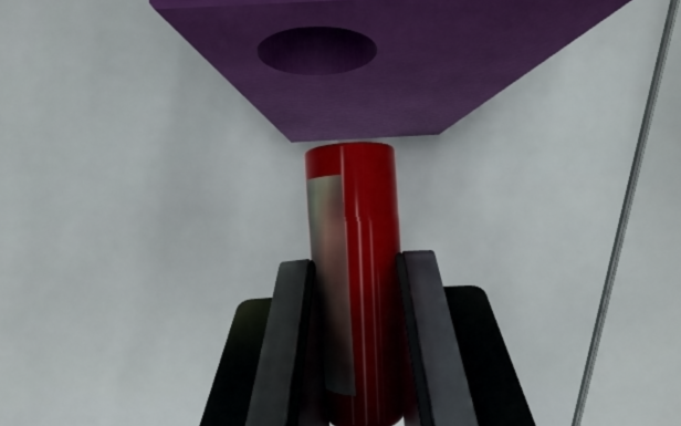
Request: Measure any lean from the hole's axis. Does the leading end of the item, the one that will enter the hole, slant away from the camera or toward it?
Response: away

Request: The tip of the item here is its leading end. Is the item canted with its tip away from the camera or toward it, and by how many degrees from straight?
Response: Tip away from the camera, 3°

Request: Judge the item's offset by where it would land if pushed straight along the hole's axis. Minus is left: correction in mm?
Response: -4.5 mm

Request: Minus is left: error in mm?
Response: 4.5 mm

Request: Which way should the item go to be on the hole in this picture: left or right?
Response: left
